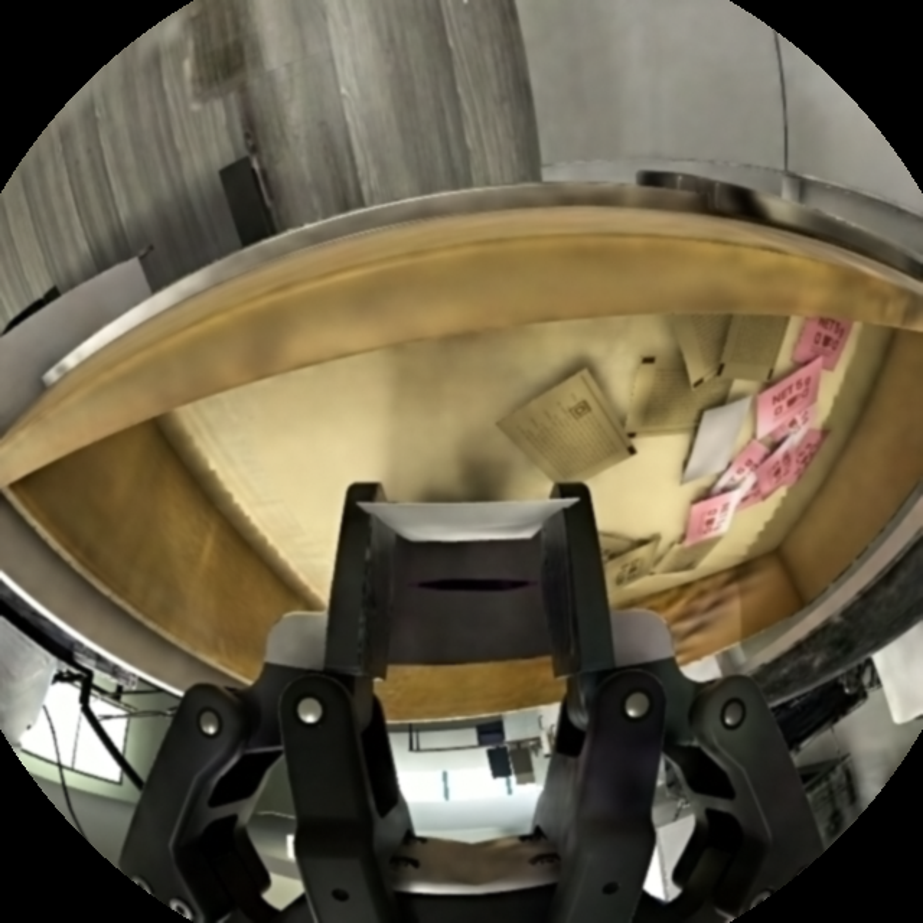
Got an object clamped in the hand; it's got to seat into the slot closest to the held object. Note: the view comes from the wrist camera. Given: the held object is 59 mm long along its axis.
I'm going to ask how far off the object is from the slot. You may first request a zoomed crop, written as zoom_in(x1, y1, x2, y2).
zoom_in(310, 320, 690, 700)
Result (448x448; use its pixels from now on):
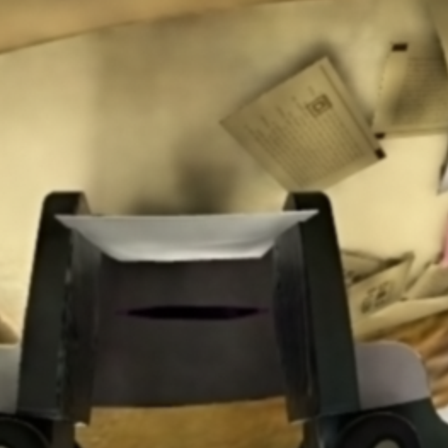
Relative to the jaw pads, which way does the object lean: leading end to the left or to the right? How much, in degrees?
right, 3°
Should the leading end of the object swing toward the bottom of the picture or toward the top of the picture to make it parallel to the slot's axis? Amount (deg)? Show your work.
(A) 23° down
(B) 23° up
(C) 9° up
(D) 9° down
Leading end at (191, 259)
50 mm back along its center line: (183, 227)
If it were straight, that would be at (262, 182)
The difference has a component of 45.3 px toward the bottom of the picture
At about 5.69 px/mm, that's 45.3 / 5.69 = 8.0 mm
Its tail end leans asin(8.0 / 50) = 9° that way, so its leading end points toward the top of the picture
So: D
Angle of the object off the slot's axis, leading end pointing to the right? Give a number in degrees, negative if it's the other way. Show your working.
Leading end at (191, 259)
50 mm back along its center line: (183, 227)
If it were straight, that would be at (262, 182)
The difference has a component of 77.3 px to the left
At about 5.85 px/mm, that's 77.3 / 5.85 = 13.2 mm
Its tail end leans asin(13.2 / 50) = 15° that way, so its leading end points to the right
So: 15
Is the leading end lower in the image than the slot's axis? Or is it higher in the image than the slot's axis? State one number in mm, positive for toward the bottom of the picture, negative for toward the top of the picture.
-13.2
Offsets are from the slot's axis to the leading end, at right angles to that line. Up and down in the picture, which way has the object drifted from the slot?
Up
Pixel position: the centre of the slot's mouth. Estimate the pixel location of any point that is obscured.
(195, 312)
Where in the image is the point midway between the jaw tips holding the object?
(187, 216)
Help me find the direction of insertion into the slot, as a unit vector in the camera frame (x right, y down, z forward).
[-0.21, 0.45, 0.87]
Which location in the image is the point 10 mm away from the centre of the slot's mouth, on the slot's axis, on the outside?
(205, 307)
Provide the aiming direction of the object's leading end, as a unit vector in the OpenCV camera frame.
[0.05, 0.31, 0.95]
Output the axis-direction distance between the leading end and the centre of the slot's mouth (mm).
10.0 mm
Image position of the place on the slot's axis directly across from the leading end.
(205, 307)
